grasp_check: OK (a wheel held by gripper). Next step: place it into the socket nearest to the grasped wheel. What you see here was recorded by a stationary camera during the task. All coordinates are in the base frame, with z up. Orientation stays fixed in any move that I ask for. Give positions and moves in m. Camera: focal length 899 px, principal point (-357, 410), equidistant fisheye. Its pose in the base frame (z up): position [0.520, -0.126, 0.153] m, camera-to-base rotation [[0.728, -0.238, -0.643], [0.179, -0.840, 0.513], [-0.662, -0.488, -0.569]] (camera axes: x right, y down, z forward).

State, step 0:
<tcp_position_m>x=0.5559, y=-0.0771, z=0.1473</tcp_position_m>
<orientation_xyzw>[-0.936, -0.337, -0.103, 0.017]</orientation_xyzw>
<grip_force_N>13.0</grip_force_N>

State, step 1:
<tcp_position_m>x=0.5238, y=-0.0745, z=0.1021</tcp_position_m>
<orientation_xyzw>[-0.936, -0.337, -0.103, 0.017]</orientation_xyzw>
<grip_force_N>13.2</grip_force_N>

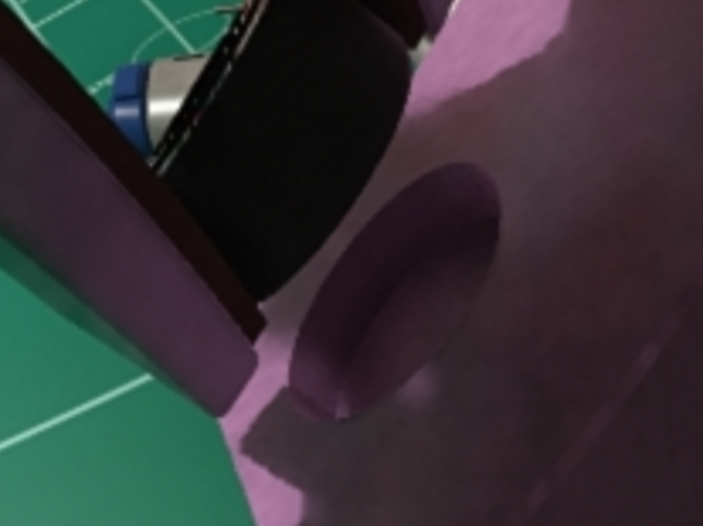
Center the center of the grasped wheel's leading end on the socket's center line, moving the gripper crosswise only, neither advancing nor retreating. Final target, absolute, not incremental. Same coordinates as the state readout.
x=0.5210, y=-0.0701, z=0.0976
